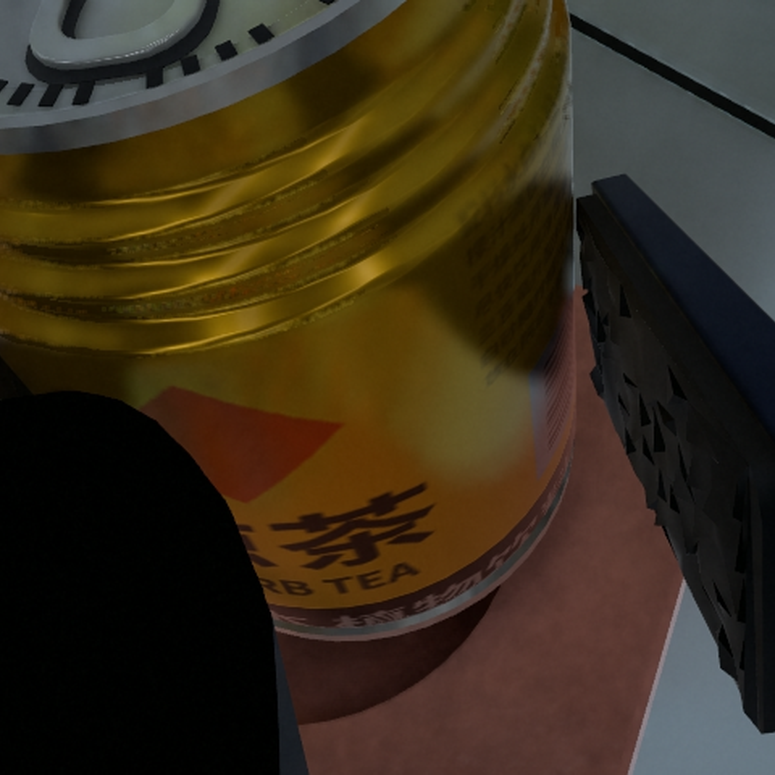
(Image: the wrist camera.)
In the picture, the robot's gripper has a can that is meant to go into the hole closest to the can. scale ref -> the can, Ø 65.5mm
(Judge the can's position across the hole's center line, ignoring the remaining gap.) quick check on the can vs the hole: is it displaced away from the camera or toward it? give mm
away from the camera, 3.5 mm

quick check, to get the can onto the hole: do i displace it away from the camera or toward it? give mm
toward the camera, 3.5 mm

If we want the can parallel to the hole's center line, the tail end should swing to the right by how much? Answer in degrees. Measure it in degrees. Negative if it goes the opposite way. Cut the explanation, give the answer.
1

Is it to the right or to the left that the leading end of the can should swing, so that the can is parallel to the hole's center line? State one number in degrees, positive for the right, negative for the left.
-1

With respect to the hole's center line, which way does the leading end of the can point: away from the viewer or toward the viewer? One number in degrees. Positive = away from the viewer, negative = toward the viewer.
2

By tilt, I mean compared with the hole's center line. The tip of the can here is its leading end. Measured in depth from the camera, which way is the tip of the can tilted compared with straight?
Away from the camera
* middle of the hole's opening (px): (294, 505)
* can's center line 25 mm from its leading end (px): (318, 342)
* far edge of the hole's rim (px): (235, 352)
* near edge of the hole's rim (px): (372, 707)
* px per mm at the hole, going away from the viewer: 5.5
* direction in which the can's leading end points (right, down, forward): [0.26, 0.54, 0.80]
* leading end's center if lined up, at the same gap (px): (284, 485)
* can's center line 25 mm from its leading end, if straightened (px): (319, 337)
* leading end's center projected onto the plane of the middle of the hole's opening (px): (361, 456)
